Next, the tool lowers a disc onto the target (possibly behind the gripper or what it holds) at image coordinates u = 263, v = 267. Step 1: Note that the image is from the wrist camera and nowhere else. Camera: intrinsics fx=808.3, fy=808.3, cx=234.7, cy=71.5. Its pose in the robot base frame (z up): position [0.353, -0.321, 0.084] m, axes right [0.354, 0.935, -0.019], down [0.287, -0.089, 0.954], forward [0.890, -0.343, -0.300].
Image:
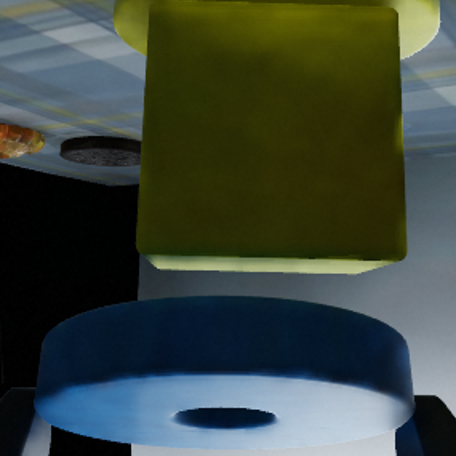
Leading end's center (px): (225, 351)
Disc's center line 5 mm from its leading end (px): (225, 394)
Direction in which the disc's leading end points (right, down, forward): [0.01, -0.83, 0.55]
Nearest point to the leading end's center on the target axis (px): (262, 352)
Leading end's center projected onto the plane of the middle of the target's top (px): (227, 266)

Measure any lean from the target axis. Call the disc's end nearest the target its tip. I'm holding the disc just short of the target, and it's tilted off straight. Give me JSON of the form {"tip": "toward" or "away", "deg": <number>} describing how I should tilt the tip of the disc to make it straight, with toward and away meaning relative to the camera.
{"tip": "toward", "deg": 16}

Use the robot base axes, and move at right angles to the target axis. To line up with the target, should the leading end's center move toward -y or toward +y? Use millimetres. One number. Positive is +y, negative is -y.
4.3

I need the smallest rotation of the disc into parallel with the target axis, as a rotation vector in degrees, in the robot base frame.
[6, 15, 0]

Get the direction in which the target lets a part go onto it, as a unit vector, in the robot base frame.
[0.00, 0.00, -1.00]

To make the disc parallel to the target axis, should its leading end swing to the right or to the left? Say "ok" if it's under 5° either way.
ok
